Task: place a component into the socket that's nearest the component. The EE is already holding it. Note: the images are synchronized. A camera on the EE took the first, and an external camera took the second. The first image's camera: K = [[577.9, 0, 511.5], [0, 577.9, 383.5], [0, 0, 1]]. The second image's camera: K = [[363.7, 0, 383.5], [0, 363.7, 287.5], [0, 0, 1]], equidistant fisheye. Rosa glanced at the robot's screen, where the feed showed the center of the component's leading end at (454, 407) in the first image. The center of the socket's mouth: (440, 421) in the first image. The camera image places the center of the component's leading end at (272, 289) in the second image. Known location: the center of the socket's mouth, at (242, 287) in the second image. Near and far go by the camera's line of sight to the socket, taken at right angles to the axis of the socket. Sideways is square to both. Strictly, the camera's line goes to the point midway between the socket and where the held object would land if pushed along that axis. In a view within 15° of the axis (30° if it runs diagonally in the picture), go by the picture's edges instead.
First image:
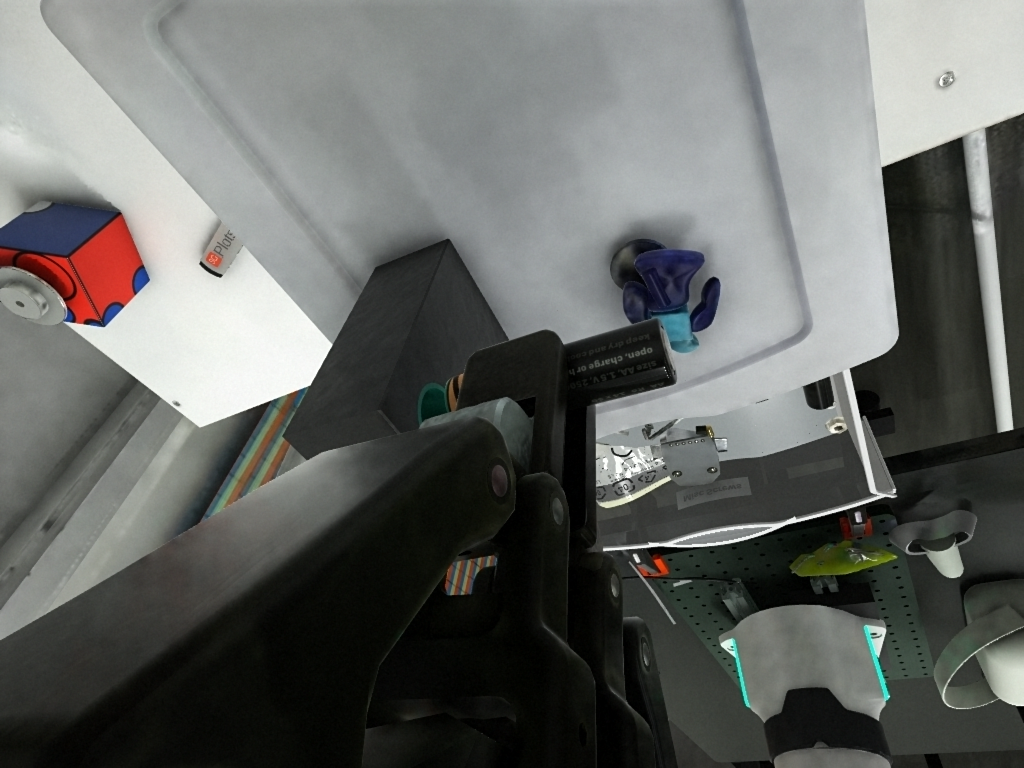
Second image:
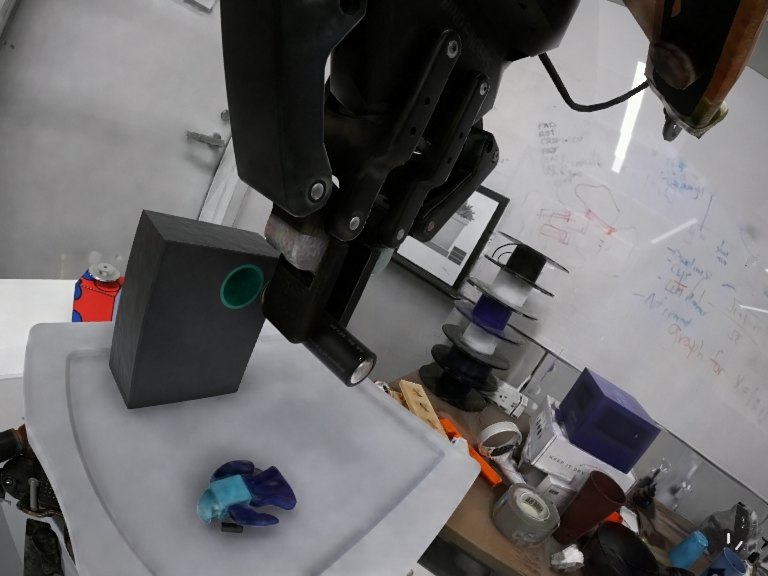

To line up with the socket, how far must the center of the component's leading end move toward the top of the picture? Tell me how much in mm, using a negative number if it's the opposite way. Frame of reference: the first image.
-2.5
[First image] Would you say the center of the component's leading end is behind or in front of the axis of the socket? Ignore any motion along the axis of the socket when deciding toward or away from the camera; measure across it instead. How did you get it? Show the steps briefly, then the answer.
The first image: leading end at (454, 407), socket at (440, 421)
The second image: leading end at (272, 289), socket at (242, 287)
Let g be the gap along the axis, d the offset away from the first image's camera, and s the offset downward in the first image
s ≈ -2.5 mm
In the first image it looks 3.8 mm out along the axis: 0.87 g + 0.5 d = 3.8
In the second image it looks -7.8 mm across the axis (down is positive): 0.99 d - 0.15 s = -7.8
Solving: g = 9.1 mm, d = -8.3 mm
So: In front
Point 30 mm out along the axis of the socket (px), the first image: (549, 394)
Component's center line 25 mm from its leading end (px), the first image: (552, 381)
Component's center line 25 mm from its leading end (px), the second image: (312, 326)
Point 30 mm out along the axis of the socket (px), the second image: (286, 330)
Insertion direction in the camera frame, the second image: [-0.73, -0.50, 0.46]
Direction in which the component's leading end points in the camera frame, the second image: [-0.72, -0.52, 0.46]
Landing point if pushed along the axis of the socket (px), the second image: (260, 277)
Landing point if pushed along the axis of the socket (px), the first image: (421, 416)
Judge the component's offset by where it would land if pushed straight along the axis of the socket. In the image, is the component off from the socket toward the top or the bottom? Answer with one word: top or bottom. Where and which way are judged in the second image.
top
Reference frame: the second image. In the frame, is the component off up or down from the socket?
up
